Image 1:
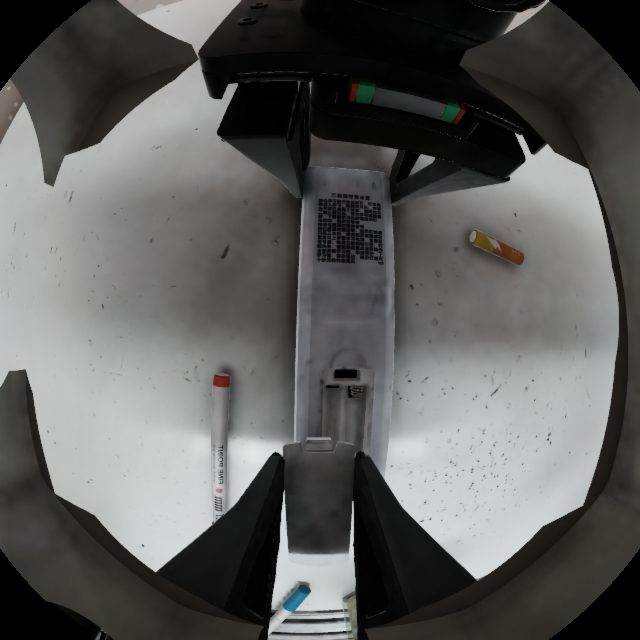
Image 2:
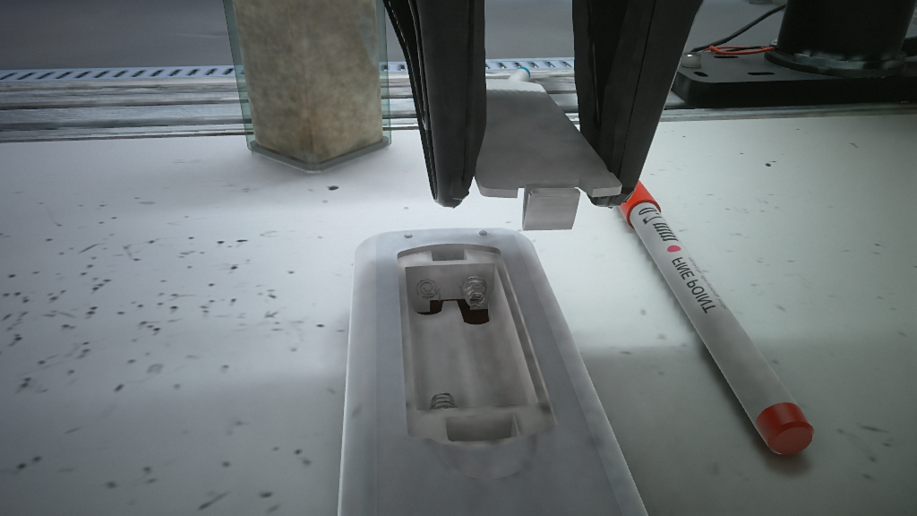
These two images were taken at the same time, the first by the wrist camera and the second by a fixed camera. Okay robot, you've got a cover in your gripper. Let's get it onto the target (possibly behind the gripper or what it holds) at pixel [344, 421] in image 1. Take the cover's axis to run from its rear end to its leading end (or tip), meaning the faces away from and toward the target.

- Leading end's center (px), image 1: (318, 439)
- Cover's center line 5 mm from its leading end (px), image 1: (318, 443)
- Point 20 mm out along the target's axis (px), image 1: (351, 437)
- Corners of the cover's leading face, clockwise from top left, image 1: (306, 436), (330, 436), (330, 441), (306, 441)
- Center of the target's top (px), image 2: (469, 341)
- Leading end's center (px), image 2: (546, 229)
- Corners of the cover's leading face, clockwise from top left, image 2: (521, 226), (568, 225), (572, 231), (524, 232)
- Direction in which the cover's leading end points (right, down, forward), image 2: [-0.06, 0.84, 0.54]
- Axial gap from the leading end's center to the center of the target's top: 25.1 mm
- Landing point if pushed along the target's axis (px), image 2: (537, 341)
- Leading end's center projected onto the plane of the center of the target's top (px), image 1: (315, 418)

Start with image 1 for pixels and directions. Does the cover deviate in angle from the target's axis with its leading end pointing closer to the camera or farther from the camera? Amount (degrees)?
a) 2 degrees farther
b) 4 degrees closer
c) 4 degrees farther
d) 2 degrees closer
c

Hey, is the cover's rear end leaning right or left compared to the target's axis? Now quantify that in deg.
Left, 1 degree

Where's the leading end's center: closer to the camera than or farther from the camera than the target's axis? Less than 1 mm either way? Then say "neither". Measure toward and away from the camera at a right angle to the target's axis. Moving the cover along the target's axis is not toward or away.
Closer

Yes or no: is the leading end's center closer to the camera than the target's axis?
Yes

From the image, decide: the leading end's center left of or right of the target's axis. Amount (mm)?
Left, 12.4 mm

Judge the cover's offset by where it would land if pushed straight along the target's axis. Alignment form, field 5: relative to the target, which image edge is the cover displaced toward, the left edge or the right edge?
Left edge

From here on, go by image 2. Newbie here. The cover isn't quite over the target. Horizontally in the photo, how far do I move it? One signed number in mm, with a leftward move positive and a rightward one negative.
+13.5 mm

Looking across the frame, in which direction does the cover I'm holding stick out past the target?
To the right.
